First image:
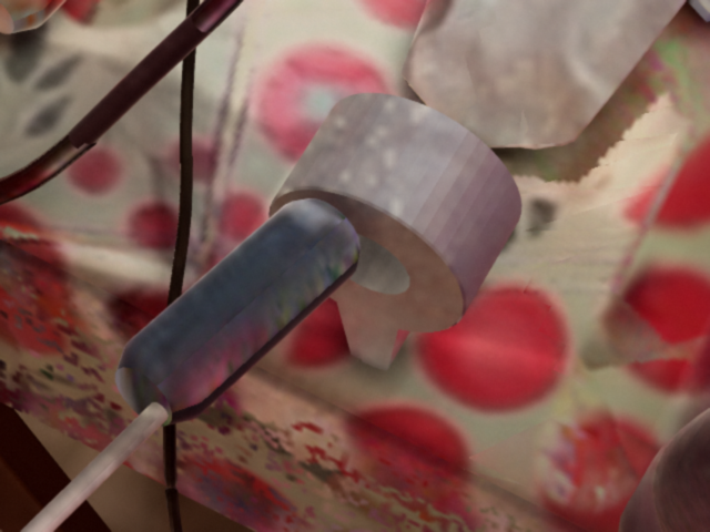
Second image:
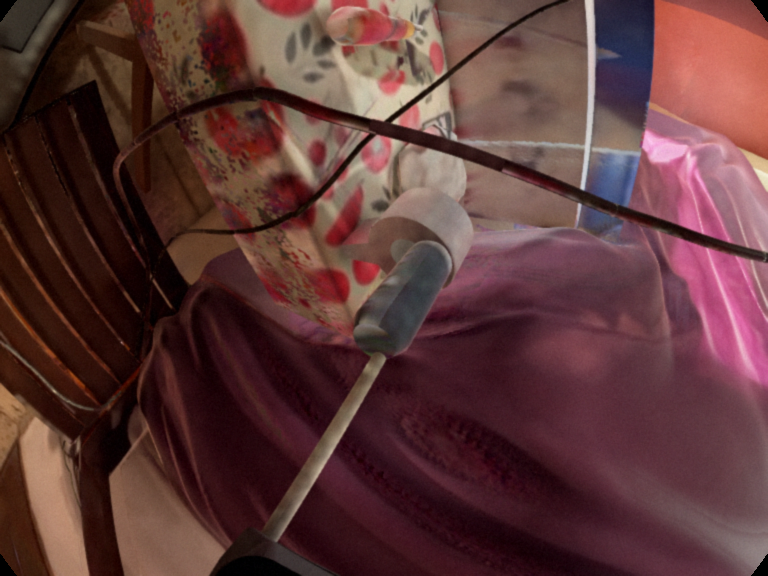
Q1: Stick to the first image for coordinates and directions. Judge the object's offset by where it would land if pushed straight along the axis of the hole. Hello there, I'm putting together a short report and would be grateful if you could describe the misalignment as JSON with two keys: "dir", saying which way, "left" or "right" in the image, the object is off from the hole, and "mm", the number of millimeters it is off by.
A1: {"dir": "left", "mm": 11}
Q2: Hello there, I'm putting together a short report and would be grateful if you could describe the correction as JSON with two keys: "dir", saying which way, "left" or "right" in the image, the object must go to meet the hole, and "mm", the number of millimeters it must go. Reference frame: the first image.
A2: {"dir": "right", "mm": 11}
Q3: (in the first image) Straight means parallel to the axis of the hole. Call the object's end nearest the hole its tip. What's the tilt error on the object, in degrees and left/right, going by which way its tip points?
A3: 13° right
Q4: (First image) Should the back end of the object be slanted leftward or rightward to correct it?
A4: It should be slanted rightward.
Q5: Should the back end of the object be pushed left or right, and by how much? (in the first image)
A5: Right, 13°
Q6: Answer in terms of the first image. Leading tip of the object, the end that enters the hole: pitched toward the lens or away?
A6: Away
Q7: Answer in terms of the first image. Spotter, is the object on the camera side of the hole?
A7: Yes
